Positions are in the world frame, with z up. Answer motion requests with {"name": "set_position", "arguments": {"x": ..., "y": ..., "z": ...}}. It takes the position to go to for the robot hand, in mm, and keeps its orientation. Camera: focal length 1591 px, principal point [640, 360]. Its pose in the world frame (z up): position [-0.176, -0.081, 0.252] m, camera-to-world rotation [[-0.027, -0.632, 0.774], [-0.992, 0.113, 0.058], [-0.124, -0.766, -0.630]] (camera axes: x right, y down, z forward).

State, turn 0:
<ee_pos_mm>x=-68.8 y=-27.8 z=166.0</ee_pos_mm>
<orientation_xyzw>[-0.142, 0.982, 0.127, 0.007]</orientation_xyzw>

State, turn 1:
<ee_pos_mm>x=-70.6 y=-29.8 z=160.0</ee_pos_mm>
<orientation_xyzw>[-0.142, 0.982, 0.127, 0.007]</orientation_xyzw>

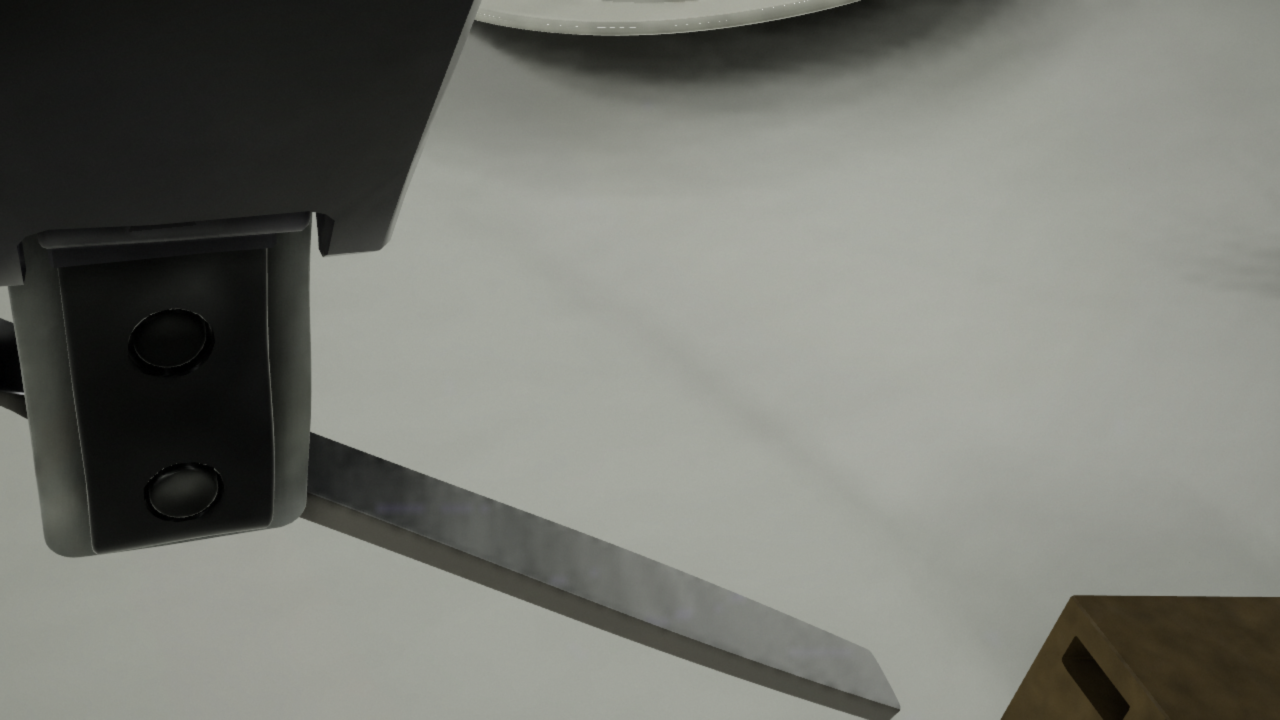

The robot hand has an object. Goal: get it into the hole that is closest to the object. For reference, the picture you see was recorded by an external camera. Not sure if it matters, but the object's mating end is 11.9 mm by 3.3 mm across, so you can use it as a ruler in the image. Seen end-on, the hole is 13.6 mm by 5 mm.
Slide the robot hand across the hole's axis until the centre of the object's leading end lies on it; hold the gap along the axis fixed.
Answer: {"name": "set_position", "arguments": {"x": -70.7, "y": -29.8, "z": 160.0}}

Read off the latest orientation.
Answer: [-0.142, 0.982, 0.127, 0.007]
